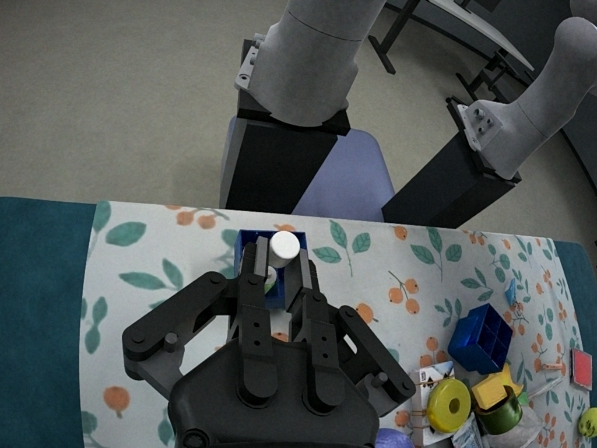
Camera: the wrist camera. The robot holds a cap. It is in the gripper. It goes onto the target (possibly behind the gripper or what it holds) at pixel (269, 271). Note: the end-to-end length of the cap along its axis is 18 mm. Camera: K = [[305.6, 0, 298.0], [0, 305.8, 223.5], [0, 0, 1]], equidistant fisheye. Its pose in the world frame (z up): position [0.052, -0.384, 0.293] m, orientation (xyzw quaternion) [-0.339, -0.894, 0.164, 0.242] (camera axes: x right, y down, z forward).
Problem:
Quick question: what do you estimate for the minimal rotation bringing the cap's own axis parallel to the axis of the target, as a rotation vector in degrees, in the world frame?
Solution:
[3, 0, 0]

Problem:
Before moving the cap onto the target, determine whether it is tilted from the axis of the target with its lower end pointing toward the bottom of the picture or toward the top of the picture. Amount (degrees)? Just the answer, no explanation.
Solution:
2 degrees up

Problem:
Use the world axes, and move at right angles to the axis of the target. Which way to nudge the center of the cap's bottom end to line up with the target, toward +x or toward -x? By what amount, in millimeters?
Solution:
4 mm -x

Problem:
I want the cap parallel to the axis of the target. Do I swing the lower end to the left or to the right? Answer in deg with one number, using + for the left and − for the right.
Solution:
-2

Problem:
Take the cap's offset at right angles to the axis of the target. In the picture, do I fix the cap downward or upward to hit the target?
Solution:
Fix it upward in the picture.

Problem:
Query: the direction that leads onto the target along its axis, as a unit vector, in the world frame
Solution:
[0.00, 0.00, -1.00]

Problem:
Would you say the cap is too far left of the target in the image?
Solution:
Yes

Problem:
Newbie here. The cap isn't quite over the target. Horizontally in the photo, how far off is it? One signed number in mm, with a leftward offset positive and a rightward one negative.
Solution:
+4 mm
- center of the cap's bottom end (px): [276, 254]
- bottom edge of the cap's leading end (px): [276, 268]
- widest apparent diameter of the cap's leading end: 28 px
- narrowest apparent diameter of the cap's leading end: 25 px
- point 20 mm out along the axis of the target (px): [275, 262]
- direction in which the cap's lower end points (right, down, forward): [-0.36, 0.42, 0.83]
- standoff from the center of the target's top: 36 mm
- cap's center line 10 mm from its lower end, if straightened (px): [281, 248]
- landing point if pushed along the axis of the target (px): [263, 273]
